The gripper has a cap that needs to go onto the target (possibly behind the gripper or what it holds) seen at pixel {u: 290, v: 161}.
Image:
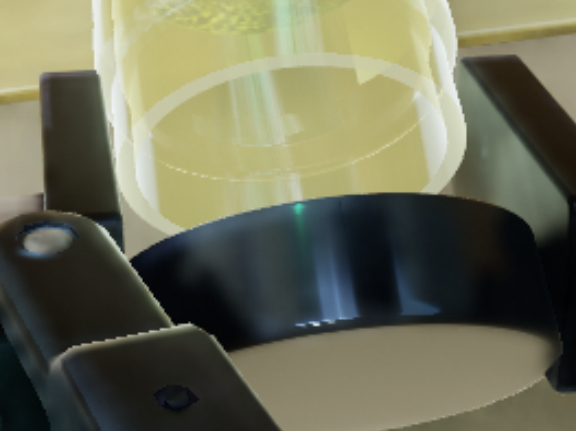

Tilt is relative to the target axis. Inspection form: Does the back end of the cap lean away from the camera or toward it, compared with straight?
The back end leans 11° away from the camera.
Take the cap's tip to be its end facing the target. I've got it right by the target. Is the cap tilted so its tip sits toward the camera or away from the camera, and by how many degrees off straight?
Tip toward the camera, 11°
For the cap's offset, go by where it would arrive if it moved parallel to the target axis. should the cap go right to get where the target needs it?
no
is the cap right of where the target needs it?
yes
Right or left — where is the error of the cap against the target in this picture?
Right
